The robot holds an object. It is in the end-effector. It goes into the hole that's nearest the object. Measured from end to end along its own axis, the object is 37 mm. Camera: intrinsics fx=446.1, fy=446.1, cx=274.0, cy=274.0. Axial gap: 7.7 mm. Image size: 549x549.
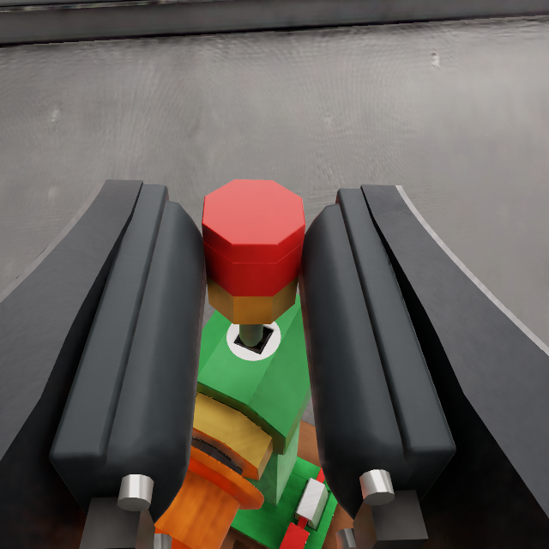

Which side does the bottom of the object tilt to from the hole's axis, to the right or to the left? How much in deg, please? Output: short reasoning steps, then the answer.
Bottom at (250, 340)
30 mm back along its center line: (253, 241)
If it were straight, that would be at (243, 250)
The difference has a component of 10.8 px to the right
At about 5.96 px/mm, that's 10.8 / 5.96 = 1.8 mm
Its upper end leans asin(1.8 / 30) = 3° that way, so its bottom points to the left
So: left, 3 degrees
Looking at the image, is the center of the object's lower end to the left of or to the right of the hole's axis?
left
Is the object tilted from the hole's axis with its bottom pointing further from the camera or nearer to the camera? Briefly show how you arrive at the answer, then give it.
If it were straight, the object would be seen about 30° from end-on
It's seen about 34° from end-on
Its upper end leans 34 - 30 = 4° further from the camera, so its bottom points nearer to the camera
So: nearer
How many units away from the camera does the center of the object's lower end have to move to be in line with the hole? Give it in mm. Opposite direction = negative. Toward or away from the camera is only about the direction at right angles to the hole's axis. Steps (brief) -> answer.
Bottom at (250, 340), hole at (253, 336)
Gap along the axis ≈ 7.7 mm
Pushed straight in, it lands at (252, 356)
Its miss has a component of 20.3 px nearer to the camera
Scale that way ≈ 3.74 px/mm
Offset = 20.3 / 3.74 = 5.4 mm
So: 5.4
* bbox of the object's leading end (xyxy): [240, 331, 261, 349]
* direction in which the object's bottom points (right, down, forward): [-0.05, 0.67, 0.74]
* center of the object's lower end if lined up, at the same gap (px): (252, 319)
